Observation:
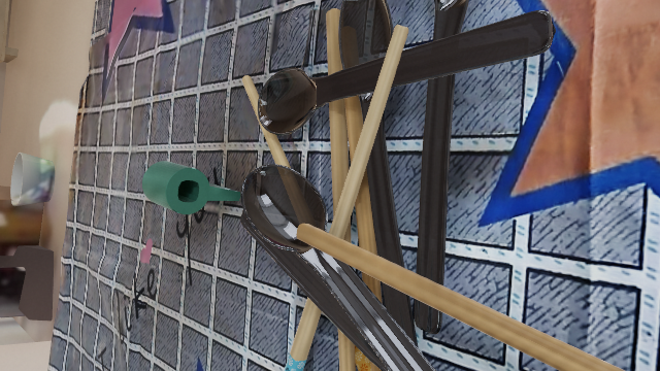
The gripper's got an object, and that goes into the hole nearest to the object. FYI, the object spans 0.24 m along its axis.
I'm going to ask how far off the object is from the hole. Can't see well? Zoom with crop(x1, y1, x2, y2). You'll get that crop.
crop(140, 110, 380, 350)
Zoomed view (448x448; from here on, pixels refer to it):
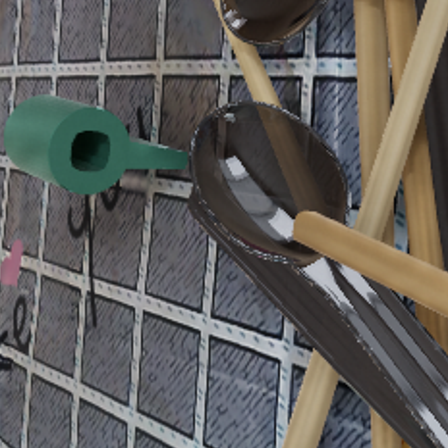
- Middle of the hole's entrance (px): (90, 151)
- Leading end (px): (304, 225)
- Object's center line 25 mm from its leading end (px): (367, 256)
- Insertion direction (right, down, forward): [-0.61, -0.14, 0.78]
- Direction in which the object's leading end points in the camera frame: [-0.57, -0.20, 0.80]
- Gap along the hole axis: 110.2 mm
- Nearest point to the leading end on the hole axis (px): (295, 222)
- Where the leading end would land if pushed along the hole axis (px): (98, 154)
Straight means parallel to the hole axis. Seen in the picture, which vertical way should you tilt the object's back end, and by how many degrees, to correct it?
Up, 3.9°
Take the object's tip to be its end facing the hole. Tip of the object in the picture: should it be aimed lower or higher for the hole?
lower
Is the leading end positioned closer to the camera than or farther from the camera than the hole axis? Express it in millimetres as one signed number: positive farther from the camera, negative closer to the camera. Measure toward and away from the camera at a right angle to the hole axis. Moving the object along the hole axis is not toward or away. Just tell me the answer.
+2.7
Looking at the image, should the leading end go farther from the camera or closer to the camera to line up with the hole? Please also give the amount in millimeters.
2.7 mm closer
